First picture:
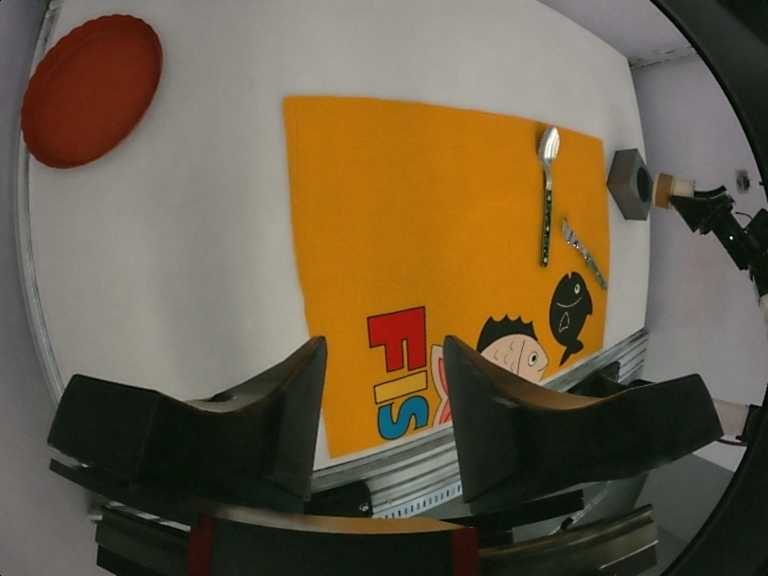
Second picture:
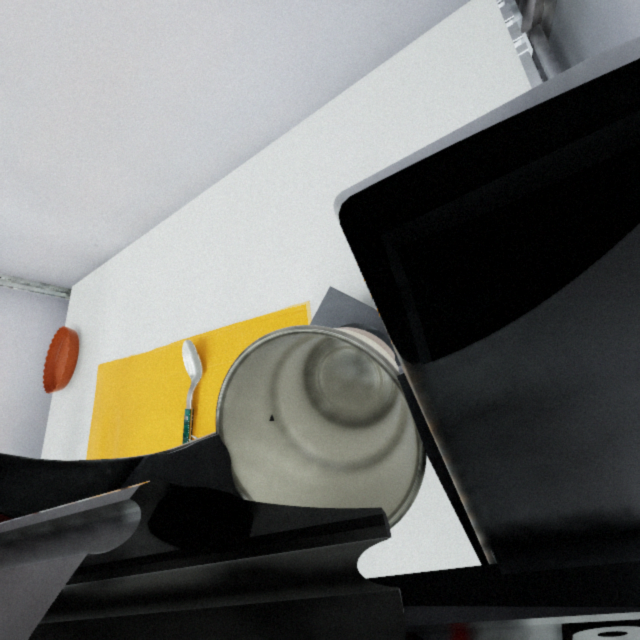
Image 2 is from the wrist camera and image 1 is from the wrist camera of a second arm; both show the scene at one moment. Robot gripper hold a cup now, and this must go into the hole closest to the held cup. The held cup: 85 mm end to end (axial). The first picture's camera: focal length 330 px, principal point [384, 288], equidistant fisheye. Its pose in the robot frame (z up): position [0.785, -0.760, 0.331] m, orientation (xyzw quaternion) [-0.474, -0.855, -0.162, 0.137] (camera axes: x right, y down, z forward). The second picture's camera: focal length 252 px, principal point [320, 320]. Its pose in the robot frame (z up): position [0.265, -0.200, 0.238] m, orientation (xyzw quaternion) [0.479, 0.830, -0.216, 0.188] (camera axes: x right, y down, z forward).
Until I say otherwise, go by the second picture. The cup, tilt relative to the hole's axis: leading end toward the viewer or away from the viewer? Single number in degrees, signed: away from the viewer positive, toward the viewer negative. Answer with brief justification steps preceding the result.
Leading end at [348, 378]
50 mm back along its center line: [331, 403]
If it were straight, that would be at [307, 379]
The difference has a component of 20.9 px toward the viewer
At about 1.72 px/mm, that's 20.9 / 1.72 = 12.2 mm
Its rear end leans asin(12.2 / 50) = 14° that way, so its leading end points away from the viewer
=> +14
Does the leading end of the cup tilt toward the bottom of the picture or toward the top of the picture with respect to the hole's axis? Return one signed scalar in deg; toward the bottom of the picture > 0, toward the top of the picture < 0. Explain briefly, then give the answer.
Leading end at [348, 378]
50 mm back along its center line: [331, 403]
If it were straight, that would be at [307, 379]
The difference has a component of 23.1 px toward the bottom of the picture
At about 2.09 px/mm, that's 23.1 / 2.09 = 11.1 mm
Its rear end leans asin(11.1 / 50) = 13° that way, so its leading end points toward the top of the picture
=> -13
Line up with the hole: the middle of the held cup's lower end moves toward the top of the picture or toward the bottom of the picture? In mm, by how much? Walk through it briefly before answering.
Leading end at [348, 378], hole at [352, 369]
Gap along the axis ≈ 23.4 mm
Pushed straight in, it lands at [362, 377]
Its miss has a component of 8.6 px toward the bottom of the picture
Scale that way ≈ 1.34 px/mm
Offset = 8.6 / 1.34 = 6.4 mm
=> 6.4 mm up
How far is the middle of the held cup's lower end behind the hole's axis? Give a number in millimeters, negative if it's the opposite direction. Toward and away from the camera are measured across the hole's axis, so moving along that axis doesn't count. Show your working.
The second picture: leading end at [348, 378], hole at [352, 369]
The first picture: leading end at [654, 188], hole at [643, 184]
Let g be the gap along the axis, d the offset away from the second picture's camera, and s the offset downward in the second picture
s ≈ 6.4 mm
In the second picture it looks 2.6 mm out along the axis: 0.41 g + 0.91 d - 0.04 s = 2.6
In the first picture it looks 23.9 mm out along the axis: 0.93 g - 0.37 d - 0.07 s = 23.9
Solving: g = 23.3 mm, d = -7.3 mm
=> -7.3
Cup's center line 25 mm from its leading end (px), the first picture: [665, 191]
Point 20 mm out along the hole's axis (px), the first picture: [651, 184]
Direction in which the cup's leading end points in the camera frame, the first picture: [-0.59, -0.35, 0.73]
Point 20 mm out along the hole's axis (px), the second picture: [341, 368]
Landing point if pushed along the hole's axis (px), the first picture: [644, 188]
